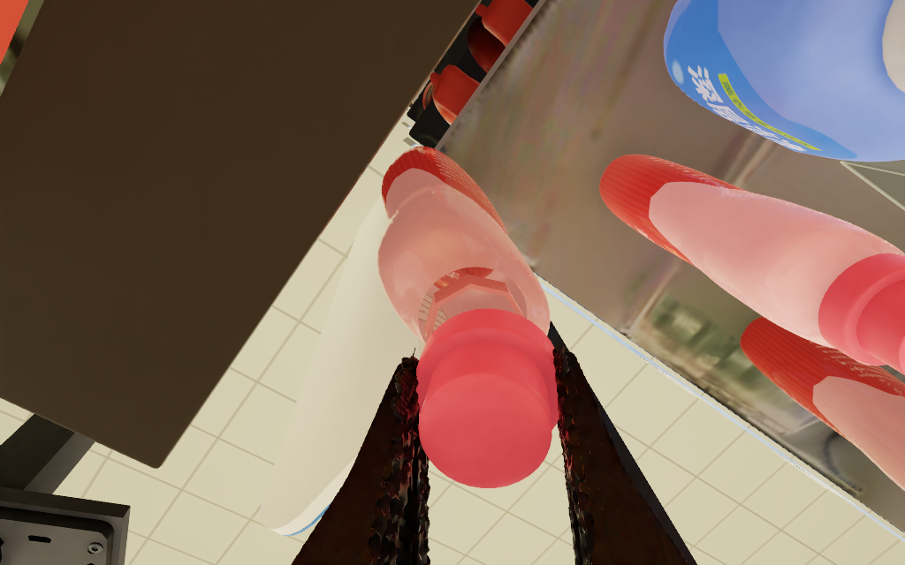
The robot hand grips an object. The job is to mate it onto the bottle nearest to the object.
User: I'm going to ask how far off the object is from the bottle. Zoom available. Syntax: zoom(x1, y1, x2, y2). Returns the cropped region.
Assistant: zoom(360, 200, 650, 490)
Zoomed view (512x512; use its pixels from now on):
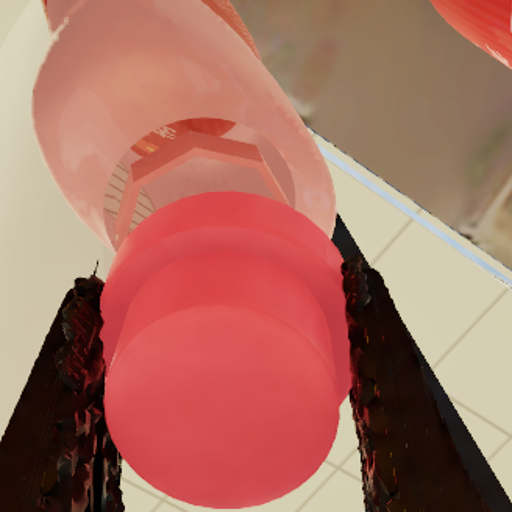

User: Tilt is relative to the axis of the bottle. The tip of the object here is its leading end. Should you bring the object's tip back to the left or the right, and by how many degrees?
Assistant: The left, 9°

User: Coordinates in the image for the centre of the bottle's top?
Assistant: (206, 229)

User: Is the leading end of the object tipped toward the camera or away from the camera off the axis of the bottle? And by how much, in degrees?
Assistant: Away, 8°

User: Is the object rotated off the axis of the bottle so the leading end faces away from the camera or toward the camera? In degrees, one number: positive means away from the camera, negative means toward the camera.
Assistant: 8

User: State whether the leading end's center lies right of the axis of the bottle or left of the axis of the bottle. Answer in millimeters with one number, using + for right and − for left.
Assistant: 0

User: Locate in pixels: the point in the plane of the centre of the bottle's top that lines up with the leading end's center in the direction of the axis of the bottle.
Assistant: (205, 229)

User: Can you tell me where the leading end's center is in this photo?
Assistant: (228, 310)

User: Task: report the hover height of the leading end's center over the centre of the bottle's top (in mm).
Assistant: 26 mm

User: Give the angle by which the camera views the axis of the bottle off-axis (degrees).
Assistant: 28°
